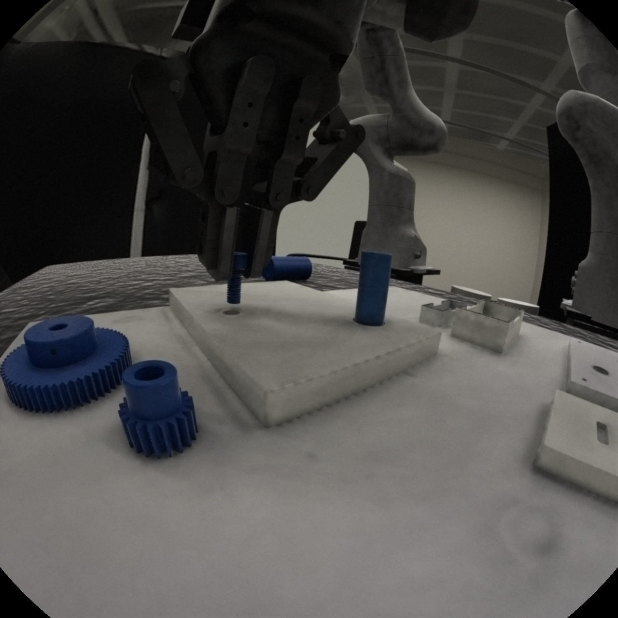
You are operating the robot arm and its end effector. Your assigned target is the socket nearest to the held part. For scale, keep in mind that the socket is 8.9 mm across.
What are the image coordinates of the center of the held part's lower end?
(233, 302)

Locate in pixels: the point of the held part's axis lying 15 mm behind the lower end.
(234, 274)

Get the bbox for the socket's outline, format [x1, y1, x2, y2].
[222, 309, 239, 314]

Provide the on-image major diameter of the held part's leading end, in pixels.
14

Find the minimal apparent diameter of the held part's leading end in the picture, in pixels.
4

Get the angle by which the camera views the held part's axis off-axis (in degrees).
75

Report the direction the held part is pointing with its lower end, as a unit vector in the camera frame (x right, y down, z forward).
[-0.10, 0.96, 0.27]

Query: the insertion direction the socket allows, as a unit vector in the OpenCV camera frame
[-0.07, 0.96, 0.26]

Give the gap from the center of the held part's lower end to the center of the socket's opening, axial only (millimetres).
3.4

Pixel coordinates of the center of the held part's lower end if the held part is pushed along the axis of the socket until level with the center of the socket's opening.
(233, 308)

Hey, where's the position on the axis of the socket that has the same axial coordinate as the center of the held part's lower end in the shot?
(231, 305)

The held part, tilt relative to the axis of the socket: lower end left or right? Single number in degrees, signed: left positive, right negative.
1

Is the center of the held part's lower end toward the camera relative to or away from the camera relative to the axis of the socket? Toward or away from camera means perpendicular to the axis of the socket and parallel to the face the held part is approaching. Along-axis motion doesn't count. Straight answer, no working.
away

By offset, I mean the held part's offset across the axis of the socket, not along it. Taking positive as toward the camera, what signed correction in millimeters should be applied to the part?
+7.3 mm
